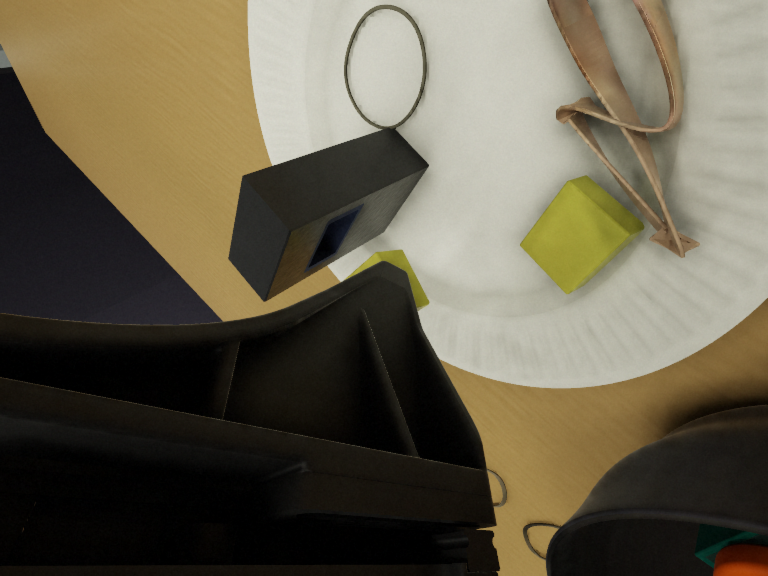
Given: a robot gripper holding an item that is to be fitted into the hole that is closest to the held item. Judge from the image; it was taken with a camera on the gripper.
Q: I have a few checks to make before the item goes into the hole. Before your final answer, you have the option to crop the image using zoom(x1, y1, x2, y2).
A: zoom(250, 160, 410, 320)
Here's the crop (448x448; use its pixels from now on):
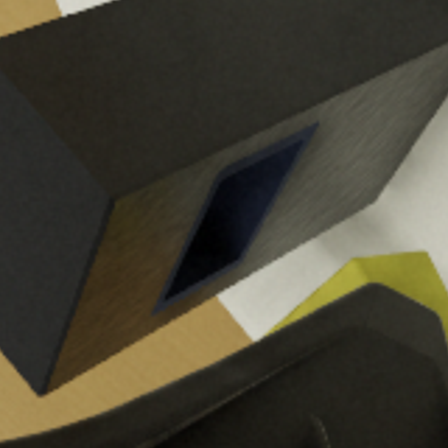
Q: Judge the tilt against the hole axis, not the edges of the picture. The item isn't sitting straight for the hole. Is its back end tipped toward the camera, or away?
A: Toward
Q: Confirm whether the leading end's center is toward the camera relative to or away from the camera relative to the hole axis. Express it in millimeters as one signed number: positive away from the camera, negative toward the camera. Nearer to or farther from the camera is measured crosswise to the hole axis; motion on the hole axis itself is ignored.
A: -2
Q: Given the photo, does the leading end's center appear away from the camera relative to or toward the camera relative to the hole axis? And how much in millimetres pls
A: toward, 2 mm
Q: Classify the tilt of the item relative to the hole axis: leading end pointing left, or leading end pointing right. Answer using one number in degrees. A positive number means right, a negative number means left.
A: +15
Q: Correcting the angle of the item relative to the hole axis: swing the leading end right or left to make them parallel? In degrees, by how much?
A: left, 15°
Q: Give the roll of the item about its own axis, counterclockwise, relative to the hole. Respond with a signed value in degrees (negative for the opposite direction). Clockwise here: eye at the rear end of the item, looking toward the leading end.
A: -13
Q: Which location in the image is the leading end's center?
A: (326, 306)
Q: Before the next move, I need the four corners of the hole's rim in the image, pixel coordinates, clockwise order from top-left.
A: (221, 179), (306, 137), (238, 259), (161, 303)
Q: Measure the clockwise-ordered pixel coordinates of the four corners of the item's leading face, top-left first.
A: (229, 362), (352, 255), (427, 247), (304, 348)
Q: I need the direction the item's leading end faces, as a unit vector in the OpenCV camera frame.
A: [-0.43, -0.87, 0.22]
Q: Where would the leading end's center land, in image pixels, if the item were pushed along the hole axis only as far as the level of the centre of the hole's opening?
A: (241, 210)
